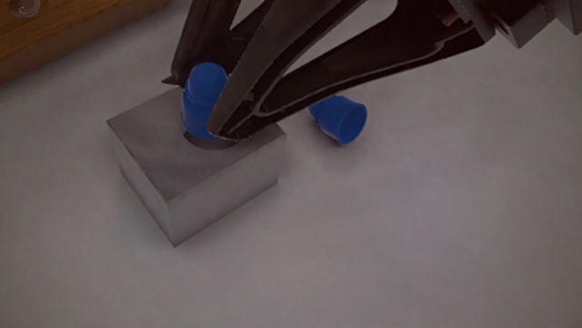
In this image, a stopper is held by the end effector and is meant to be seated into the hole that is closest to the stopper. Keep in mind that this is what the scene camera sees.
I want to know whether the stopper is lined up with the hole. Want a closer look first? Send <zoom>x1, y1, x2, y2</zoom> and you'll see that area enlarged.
<zoom>140, 30, 310, 200</zoom>
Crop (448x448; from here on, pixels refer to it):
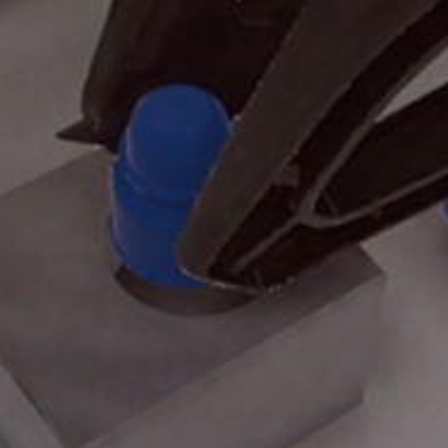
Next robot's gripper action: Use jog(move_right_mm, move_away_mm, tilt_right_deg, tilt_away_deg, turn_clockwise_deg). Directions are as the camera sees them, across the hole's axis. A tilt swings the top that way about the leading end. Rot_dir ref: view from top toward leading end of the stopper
jog(1.2, 1.4, 1, 0, 0)
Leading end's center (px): (183, 229)
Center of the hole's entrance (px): (194, 241)
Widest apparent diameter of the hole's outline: 183 px
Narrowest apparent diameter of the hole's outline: 145 px
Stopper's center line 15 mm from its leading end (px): (180, 142)
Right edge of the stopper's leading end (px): (256, 228)
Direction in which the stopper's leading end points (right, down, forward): [-0.10, 0.53, 0.84]
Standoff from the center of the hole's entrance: 4 mm
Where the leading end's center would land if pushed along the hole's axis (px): (184, 250)
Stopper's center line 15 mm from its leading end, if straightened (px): (182, 142)
